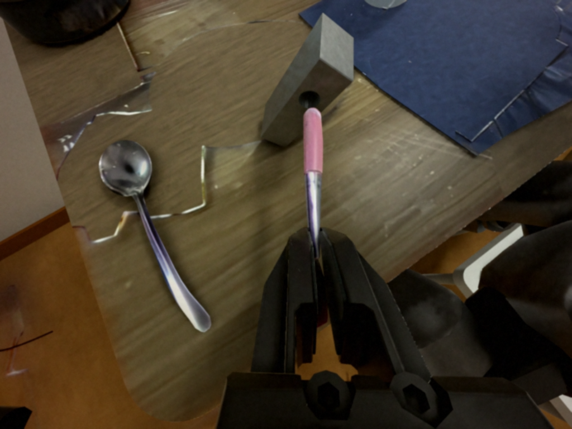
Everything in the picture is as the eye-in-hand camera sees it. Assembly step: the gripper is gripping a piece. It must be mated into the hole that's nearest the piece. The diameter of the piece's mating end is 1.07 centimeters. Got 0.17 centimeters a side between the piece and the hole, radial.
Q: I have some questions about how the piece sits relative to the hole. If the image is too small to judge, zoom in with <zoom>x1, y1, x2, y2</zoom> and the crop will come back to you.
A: <zoom>230, 50, 370, 190</zoom>
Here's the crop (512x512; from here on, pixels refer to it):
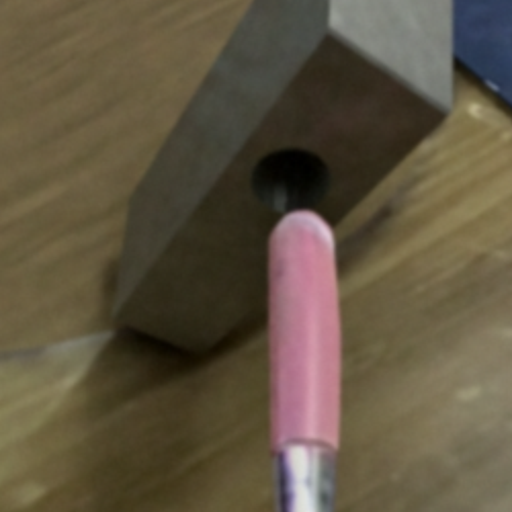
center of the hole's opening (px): (290, 182)
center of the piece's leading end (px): (300, 222)
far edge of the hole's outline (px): (288, 213)
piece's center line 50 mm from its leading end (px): (303, 495)
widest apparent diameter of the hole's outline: 80 px
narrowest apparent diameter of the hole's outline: 64 px
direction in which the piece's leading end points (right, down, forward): [0.03, -0.95, 0.30]
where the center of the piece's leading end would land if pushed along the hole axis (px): (304, 162)
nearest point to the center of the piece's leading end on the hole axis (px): (285, 240)
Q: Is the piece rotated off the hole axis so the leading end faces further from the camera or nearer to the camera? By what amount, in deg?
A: further, 1°
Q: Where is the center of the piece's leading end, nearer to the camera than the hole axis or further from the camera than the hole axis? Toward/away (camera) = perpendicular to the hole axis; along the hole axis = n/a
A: nearer
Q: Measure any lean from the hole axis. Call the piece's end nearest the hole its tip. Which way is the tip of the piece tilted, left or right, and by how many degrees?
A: Left, 4 degrees
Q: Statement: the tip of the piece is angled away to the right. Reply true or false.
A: false
